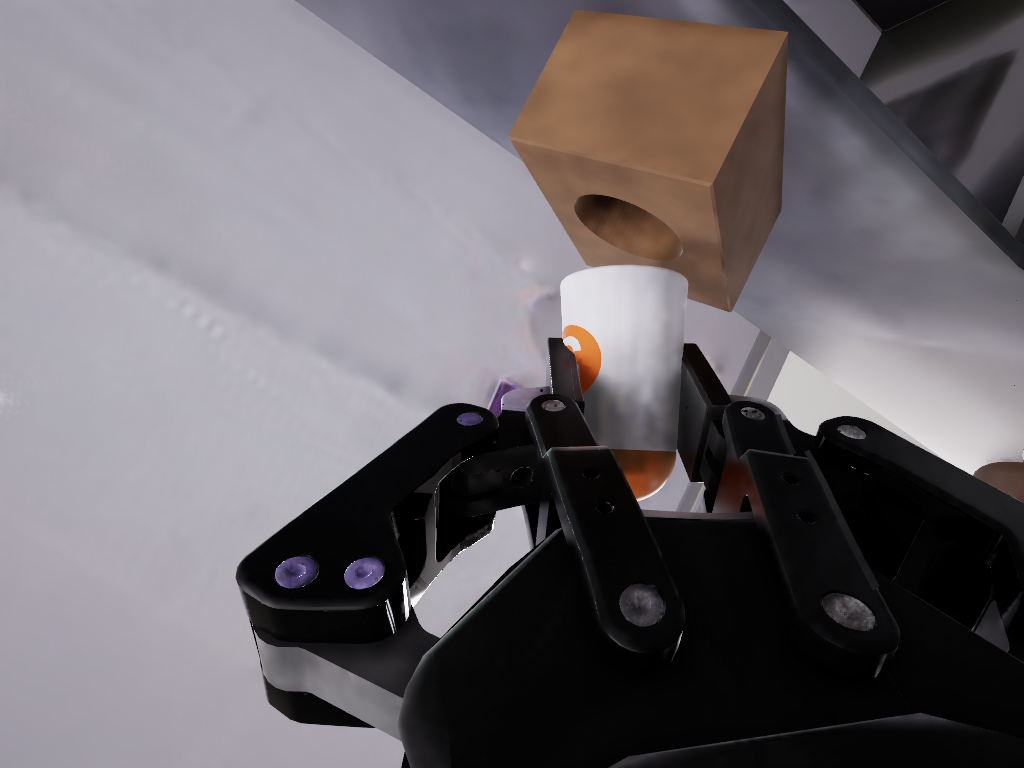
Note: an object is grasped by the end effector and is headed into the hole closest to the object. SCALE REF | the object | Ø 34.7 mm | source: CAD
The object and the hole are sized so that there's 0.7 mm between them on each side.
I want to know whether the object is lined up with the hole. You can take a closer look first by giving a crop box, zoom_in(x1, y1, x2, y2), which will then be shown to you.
zoom_in(410, 50, 820, 460)
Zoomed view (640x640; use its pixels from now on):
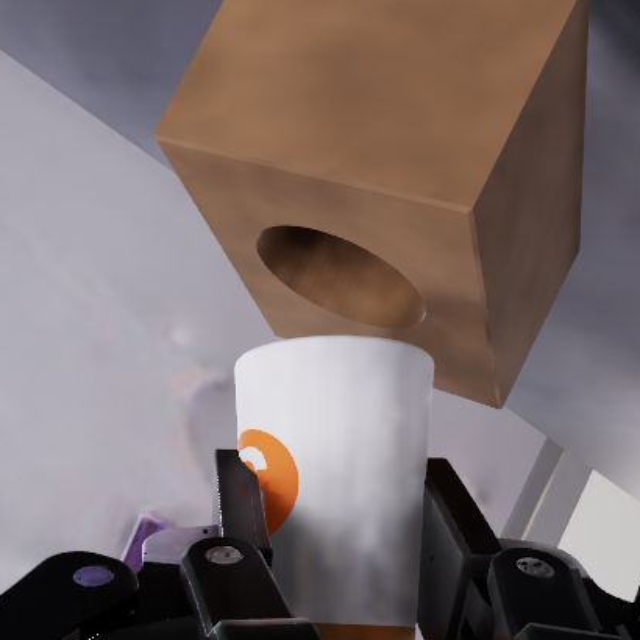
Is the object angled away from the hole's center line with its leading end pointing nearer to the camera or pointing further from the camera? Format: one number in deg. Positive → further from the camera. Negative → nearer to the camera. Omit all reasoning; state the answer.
+1
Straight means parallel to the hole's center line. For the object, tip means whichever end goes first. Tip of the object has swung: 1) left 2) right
1
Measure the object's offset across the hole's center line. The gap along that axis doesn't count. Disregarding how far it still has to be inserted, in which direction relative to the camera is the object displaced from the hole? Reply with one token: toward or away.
toward
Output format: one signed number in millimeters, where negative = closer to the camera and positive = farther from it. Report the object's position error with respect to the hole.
-14.8
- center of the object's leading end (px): (332, 364)
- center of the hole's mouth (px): (338, 280)
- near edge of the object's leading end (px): (349, 333)
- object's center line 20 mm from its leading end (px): (330, 475)
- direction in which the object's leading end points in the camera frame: [0.04, -0.99, 0.12]
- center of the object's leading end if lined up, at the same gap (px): (292, 370)
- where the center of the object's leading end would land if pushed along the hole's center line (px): (382, 265)
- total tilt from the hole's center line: 25 degrees
